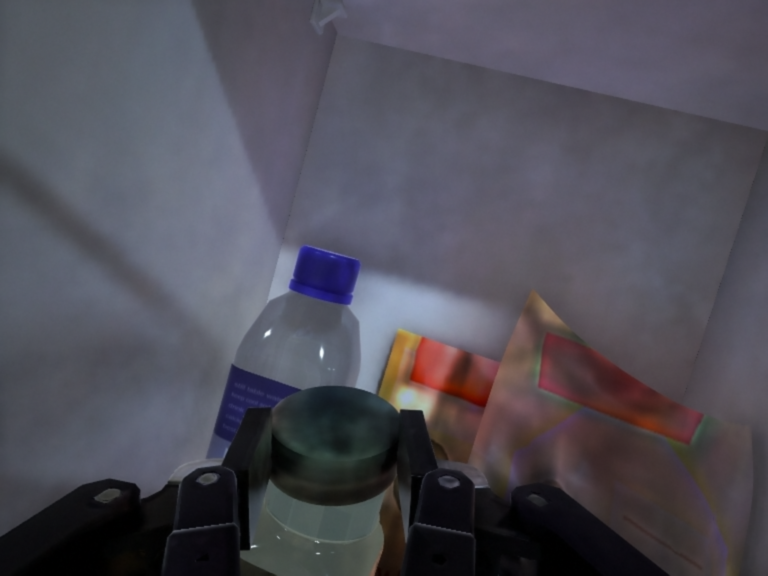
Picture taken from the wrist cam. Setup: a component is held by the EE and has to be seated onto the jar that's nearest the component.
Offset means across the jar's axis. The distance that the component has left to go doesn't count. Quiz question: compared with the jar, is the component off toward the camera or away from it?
Toward it
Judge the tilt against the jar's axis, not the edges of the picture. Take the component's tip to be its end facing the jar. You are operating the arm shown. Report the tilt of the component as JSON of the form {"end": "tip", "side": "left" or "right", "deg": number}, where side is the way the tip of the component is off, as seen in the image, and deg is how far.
{"end": "tip", "side": "right", "deg": 9}
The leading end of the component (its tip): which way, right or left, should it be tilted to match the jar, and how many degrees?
Left, 9°
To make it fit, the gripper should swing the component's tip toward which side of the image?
Left
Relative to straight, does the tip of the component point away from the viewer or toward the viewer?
away
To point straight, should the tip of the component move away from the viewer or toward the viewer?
toward
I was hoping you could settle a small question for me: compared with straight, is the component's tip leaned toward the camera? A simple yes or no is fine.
No
